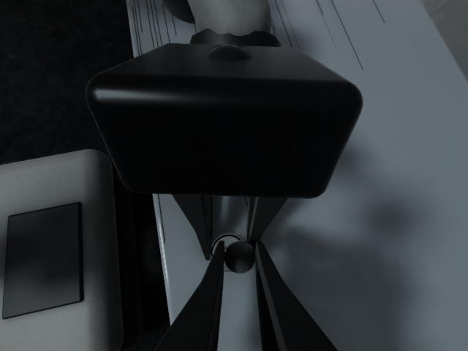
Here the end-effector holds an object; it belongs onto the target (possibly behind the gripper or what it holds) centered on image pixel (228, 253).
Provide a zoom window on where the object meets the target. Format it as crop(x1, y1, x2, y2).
crop(200, 200, 300, 300)
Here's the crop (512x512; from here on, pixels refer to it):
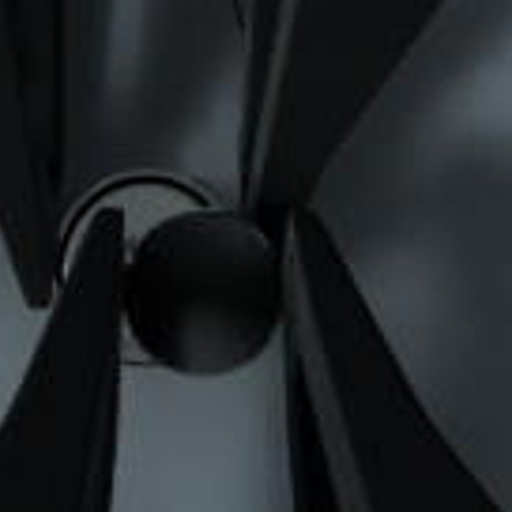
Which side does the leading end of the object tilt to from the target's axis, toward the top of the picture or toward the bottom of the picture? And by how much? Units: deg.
Hard to tell from this view: somewhere between 35 degrees up and 4 degrees down. A closer look or another angle would help.
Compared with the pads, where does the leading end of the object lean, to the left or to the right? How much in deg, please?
Hard to tell from this view: somewhere between 4 degrees left and 31 degrees right. I'd look again from closer, or from another side.
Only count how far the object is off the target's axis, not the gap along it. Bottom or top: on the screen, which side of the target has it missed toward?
top
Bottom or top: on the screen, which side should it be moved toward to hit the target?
bottom
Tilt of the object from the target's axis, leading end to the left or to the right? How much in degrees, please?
Unclear from this view: somewhere between 8 degrees left and 34 degrees right. I'd look again from closer, or from another side.
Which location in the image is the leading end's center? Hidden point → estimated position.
[202, 286]
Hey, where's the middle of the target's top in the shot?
[145, 273]
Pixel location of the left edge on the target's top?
[61, 273]
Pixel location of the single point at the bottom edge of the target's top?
[145, 364]
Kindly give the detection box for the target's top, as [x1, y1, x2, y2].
[62, 186, 228, 363]
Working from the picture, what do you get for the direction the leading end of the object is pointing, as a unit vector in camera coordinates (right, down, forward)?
[-0.01, 0.11, 0.99]
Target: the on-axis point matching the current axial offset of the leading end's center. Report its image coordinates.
[142, 305]
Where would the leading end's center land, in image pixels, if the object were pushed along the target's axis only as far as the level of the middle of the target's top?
[195, 258]
